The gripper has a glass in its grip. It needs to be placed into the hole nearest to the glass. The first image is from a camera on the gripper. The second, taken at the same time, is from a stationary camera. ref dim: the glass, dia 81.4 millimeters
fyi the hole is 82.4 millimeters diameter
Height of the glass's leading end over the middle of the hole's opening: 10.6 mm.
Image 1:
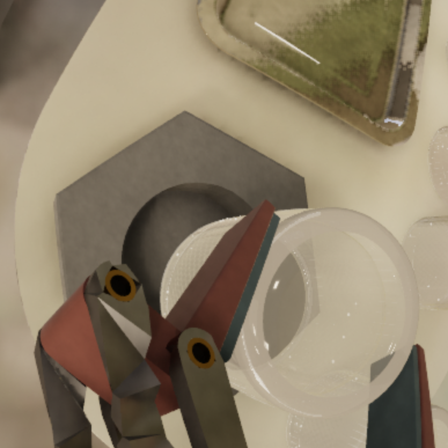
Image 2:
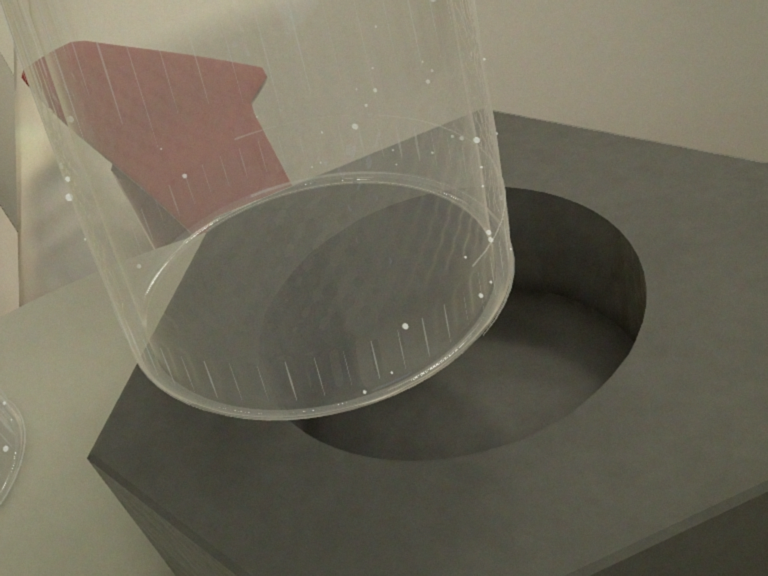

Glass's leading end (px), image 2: (319, 279)
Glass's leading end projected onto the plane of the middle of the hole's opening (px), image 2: (334, 315)
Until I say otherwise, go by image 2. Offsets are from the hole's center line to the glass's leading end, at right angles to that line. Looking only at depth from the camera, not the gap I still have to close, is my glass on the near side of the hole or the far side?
It's on the far side.
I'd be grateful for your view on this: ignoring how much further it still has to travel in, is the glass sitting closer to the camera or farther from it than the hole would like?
farther
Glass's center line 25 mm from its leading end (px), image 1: (258, 302)
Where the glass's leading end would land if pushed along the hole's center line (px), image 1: (230, 296)
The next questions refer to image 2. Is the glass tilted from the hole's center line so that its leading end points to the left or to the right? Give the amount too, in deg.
6° left
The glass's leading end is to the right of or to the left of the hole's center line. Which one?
Left
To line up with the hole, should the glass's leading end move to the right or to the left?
Right
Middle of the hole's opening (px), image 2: (442, 302)
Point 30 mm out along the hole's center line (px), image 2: (410, 187)
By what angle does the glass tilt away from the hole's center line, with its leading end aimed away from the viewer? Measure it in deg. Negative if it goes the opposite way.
-1
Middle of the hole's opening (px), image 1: (201, 263)
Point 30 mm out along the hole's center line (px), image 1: (224, 265)
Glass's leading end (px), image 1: (239, 298)
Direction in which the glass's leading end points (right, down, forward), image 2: [0.16, 0.77, 0.61]
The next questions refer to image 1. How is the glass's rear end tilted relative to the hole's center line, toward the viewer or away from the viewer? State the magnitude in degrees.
6° toward
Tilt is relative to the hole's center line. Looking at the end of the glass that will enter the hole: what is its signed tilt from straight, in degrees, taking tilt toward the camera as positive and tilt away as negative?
-6°
